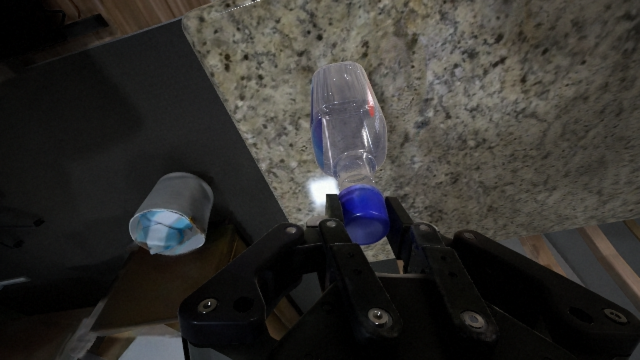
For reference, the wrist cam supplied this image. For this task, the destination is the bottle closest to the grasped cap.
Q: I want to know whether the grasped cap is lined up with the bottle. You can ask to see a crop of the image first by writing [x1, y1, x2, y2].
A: [320, 140, 420, 240]
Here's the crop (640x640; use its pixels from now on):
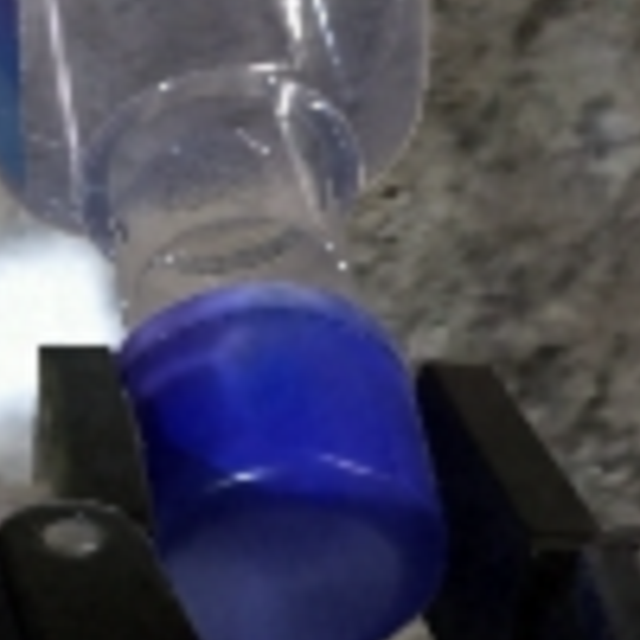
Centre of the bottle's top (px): [237, 300]
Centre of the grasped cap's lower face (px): [252, 398]
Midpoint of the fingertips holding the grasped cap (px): [247, 440]
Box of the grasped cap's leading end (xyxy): [97, 280, 409, 503]
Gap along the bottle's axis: 17.0 mm
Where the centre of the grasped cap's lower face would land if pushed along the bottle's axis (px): [231, 284]
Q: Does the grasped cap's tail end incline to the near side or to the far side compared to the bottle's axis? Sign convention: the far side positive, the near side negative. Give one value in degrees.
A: -1
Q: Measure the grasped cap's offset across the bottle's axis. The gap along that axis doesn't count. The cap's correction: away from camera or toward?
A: Away from the camera.
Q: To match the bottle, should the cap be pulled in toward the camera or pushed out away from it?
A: Pushed out
